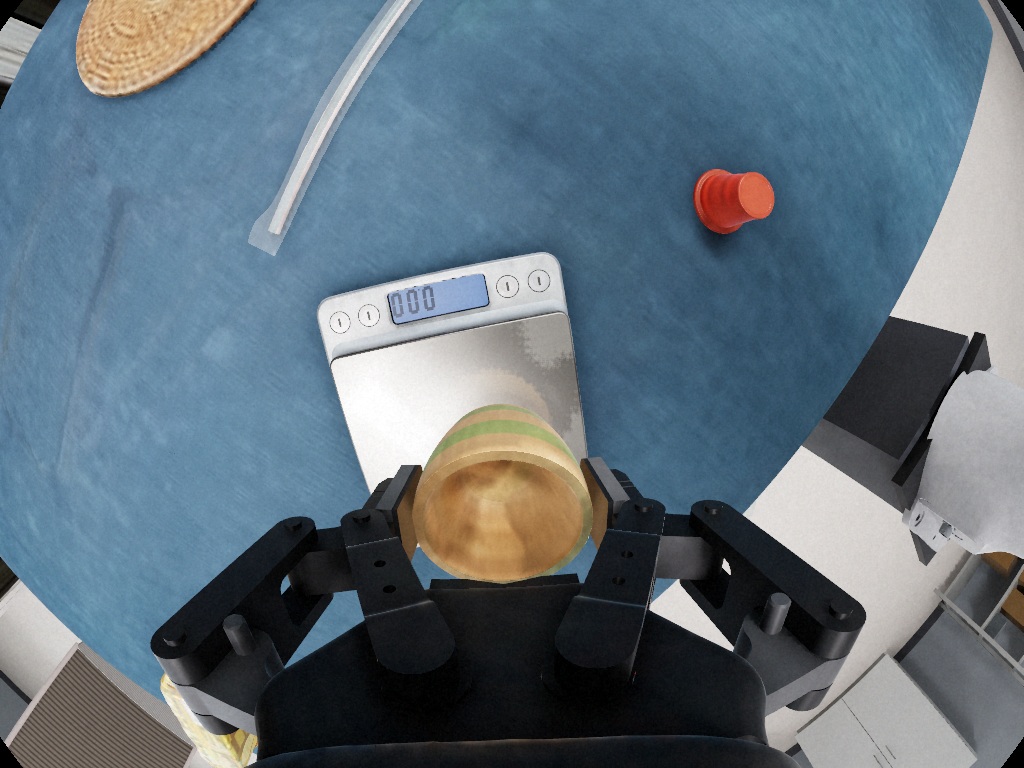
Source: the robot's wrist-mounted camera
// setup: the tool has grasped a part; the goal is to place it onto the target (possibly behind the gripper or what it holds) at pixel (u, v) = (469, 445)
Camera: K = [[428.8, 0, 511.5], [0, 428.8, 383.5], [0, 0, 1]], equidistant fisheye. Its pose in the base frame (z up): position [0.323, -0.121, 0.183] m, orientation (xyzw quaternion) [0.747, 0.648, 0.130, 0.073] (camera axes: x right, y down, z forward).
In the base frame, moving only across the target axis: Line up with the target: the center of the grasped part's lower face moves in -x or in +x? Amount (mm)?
3.7 mm -x

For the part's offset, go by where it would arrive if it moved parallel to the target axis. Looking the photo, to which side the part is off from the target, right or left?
Right

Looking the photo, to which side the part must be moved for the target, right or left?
Left

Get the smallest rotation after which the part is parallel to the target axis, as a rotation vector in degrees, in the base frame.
[-4, -5, 0]

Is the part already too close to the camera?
No

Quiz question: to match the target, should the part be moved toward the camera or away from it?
Toward it

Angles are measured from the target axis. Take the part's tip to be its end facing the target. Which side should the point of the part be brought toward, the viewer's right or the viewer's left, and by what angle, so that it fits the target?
The viewer's left, 4°

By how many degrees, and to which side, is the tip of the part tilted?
4° to the right

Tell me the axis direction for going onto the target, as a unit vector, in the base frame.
[0.00, 0.00, -1.00]

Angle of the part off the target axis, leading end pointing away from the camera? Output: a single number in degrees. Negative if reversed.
-5

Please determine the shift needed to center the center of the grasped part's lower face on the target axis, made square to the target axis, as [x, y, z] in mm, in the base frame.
[-3.7, -12.4, 0.0]
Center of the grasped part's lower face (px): (501, 455)
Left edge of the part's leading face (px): (443, 458)
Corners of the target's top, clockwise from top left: (326, 358), (569, 309), (594, 514), (391, 552)
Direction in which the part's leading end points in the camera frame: [-0.04, -0.37, 0.93]
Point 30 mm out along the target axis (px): (470, 479)
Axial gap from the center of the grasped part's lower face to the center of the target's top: 6.3 mm
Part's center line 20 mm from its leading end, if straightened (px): (505, 478)
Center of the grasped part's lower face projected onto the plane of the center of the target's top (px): (499, 448)
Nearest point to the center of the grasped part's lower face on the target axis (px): (469, 451)
